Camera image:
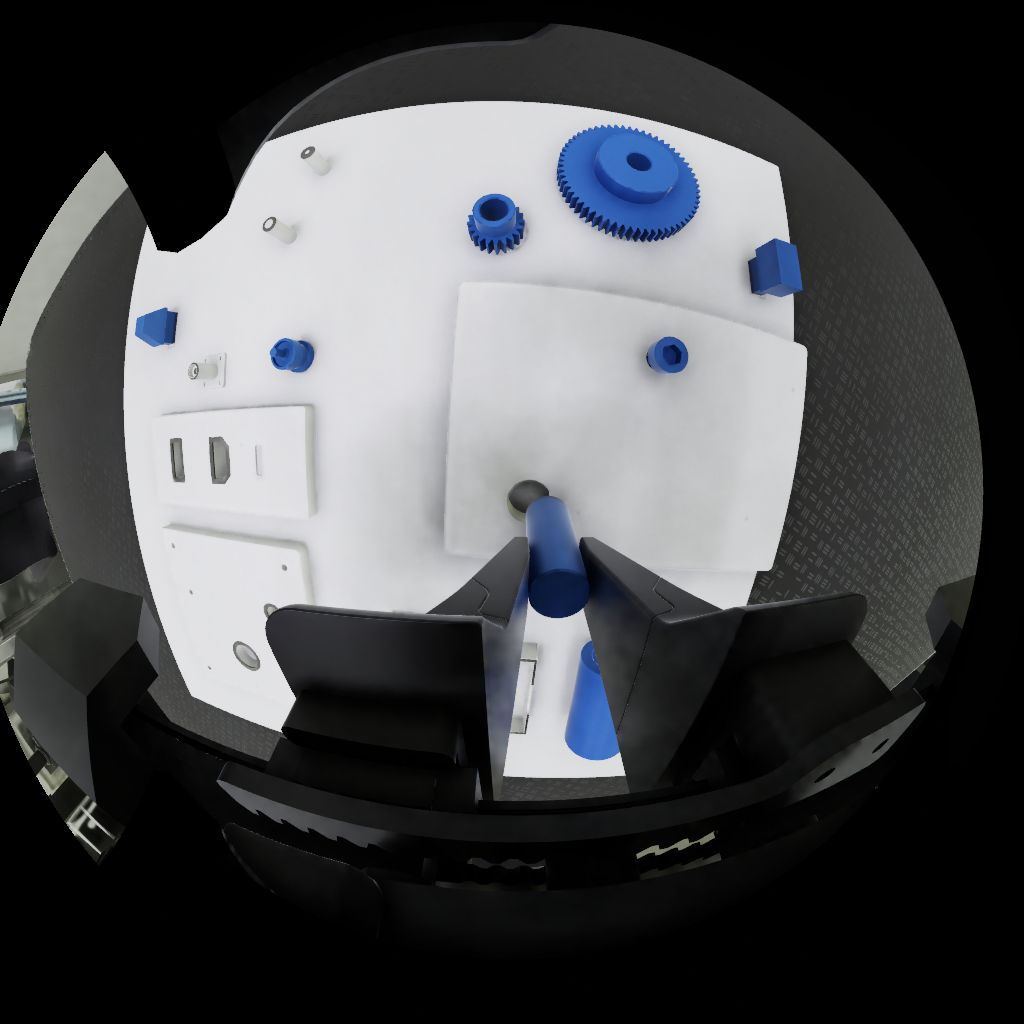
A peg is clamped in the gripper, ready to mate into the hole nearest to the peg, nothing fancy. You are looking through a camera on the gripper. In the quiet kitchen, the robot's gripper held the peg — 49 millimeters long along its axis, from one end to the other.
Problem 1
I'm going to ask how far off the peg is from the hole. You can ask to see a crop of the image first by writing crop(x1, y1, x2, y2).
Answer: crop(450, 440, 650, 640)
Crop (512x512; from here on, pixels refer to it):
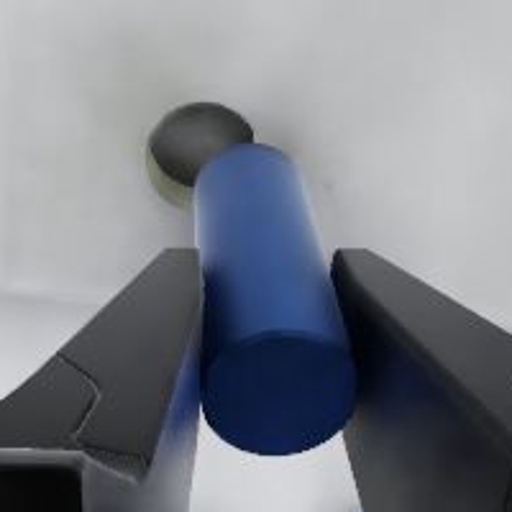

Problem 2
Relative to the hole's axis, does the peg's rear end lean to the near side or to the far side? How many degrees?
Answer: Far side, 8°

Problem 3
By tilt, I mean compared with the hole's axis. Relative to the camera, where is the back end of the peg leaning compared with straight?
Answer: Away from the camera

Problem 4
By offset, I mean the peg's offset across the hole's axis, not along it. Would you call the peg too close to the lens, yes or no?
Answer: No
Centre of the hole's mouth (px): (203, 158)
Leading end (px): (249, 193)
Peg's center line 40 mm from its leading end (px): (273, 349)
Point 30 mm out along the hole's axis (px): (209, 222)

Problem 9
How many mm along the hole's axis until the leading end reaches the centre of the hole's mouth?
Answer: Unclear from nearly end-on: probably 0 to 13 mm. A look from the side would settle it.
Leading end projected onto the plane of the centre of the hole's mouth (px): (247, 184)
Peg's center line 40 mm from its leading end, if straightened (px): (274, 301)
